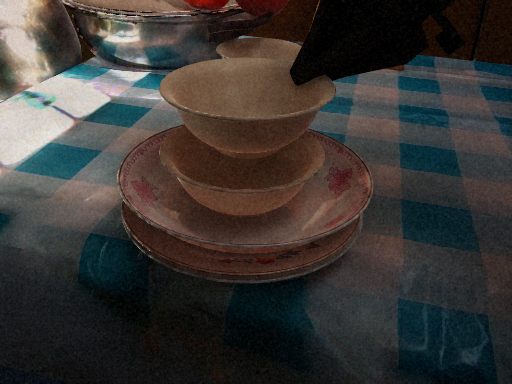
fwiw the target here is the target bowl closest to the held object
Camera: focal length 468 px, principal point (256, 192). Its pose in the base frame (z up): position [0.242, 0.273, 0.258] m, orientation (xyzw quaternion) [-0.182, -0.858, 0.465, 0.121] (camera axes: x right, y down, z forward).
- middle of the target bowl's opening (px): (243, 148)
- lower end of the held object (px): (247, 142)
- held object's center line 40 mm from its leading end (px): (247, 88)
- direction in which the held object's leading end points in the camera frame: [-0.01, 0.84, 0.54]
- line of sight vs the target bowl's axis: 63 degrees
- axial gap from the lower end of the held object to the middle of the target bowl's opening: 2.9 mm
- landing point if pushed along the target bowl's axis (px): (247, 146)

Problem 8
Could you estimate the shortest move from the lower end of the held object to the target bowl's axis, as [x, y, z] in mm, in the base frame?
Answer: [4.0, 2.0, 0.0]

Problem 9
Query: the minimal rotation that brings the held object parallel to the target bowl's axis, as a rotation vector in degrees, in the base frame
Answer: [-1, -1, 0]

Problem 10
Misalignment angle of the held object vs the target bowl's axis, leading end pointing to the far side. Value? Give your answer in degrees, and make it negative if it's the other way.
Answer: 0

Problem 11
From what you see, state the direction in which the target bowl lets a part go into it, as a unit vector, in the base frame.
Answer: [0.00, 0.00, -1.00]

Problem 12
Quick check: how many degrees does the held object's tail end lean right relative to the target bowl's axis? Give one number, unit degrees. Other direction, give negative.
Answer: -1

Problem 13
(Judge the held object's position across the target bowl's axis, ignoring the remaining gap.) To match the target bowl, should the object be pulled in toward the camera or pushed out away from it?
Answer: Pulled in

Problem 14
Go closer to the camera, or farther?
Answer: Closer.

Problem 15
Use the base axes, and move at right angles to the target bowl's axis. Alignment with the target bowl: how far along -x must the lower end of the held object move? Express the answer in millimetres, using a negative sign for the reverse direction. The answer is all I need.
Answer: -4.0
